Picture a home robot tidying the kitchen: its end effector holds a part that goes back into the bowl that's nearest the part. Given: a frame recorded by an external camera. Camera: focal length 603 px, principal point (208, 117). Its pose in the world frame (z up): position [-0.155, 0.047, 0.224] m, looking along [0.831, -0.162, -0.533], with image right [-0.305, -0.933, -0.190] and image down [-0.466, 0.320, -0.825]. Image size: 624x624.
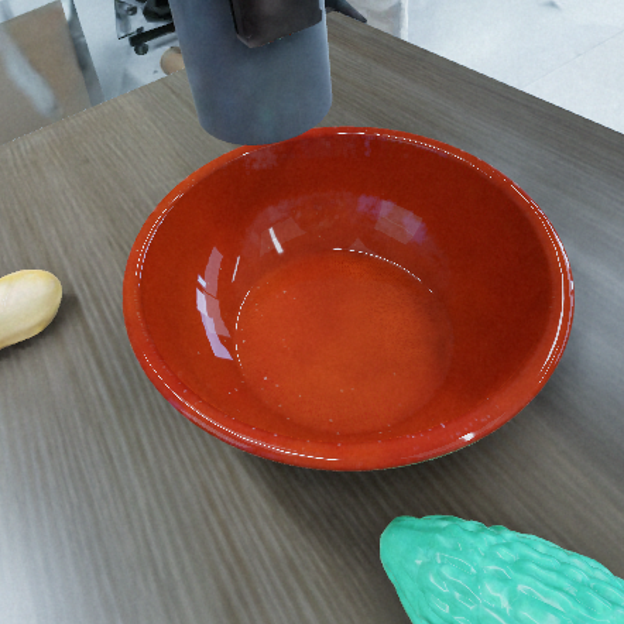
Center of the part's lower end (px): (264, 105)
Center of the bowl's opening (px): (328, 245)
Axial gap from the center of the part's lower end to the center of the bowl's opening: 67.7 mm
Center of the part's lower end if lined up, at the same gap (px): (310, 94)
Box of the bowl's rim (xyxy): [135, 131, 553, 444]
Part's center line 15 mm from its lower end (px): (257, 64)
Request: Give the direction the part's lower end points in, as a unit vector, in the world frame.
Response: [0.00, 0.01, -1.00]
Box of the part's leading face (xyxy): [198, 71, 332, 146]
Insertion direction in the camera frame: [0.19, 0.82, 0.53]
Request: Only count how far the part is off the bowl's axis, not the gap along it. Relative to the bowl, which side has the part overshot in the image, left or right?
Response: Left
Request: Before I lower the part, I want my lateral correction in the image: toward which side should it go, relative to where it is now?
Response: The right.
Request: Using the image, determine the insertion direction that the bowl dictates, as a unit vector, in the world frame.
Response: [0.00, 0.00, -1.00]
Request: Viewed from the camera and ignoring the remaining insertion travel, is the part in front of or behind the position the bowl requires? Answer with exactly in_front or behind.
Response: in_front
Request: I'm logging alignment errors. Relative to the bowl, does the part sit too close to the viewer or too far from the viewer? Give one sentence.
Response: It sits too close to the viewer.
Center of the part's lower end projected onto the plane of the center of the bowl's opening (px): (289, 255)
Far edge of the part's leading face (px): (261, 72)
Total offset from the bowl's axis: 15.0 mm
